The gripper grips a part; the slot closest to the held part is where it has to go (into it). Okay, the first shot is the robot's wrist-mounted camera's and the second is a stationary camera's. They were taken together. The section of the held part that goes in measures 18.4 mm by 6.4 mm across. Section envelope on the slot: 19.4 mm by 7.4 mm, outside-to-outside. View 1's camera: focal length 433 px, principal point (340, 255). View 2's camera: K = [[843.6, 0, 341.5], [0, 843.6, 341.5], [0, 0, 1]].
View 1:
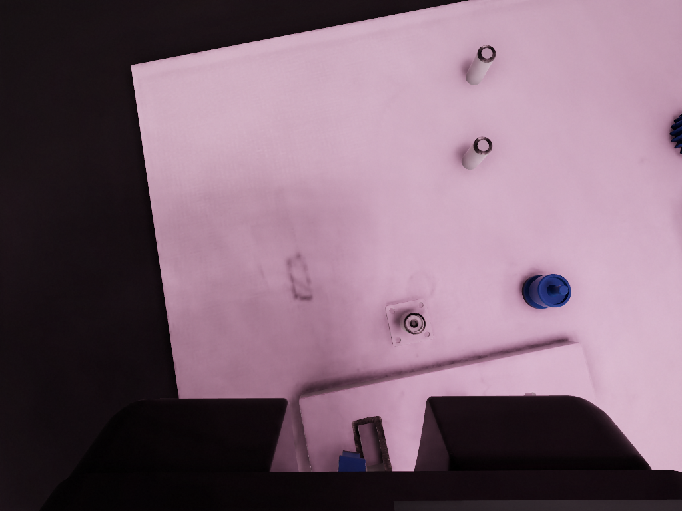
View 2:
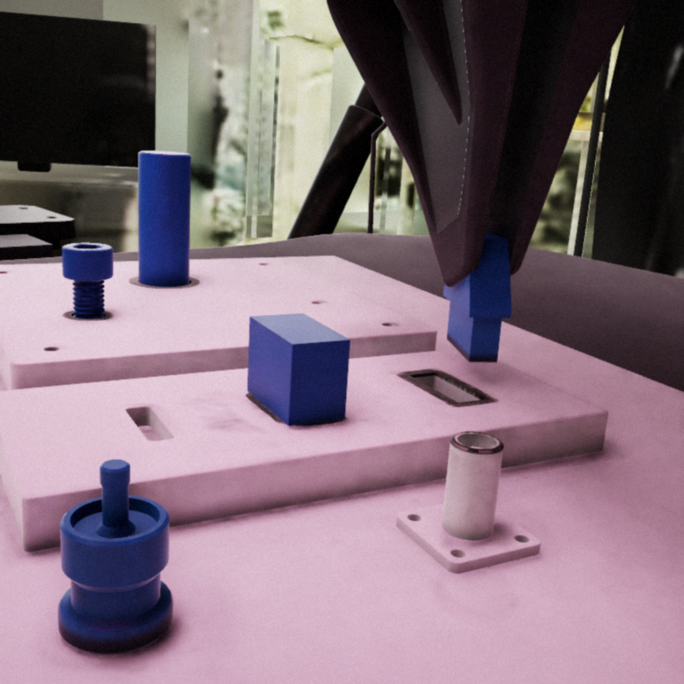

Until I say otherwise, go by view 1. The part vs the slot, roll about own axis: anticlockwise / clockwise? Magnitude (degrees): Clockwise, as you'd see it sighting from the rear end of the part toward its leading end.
Clockwise, 19°
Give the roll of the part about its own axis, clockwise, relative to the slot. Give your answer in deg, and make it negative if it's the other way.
19
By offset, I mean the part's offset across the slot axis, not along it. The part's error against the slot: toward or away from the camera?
Away
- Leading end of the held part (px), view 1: (347, 477)
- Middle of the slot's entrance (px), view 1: (371, 448)
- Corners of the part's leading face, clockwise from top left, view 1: (342, 450), (359, 452), (353, 503), (336, 501)
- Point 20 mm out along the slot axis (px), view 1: (374, 467)
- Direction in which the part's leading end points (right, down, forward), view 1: [0.00, 0.13, 0.99]
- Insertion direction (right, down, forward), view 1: [0.01, 0.12, 0.99]
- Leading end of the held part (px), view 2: (470, 350)
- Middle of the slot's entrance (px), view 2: (446, 386)
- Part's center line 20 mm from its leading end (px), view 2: (479, 264)
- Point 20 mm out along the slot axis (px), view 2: (455, 297)
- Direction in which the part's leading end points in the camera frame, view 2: [-0.05, 0.96, 0.27]
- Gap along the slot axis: 5.6 mm
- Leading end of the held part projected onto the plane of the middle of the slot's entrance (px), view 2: (468, 373)
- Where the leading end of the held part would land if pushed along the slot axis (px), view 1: (347, 471)
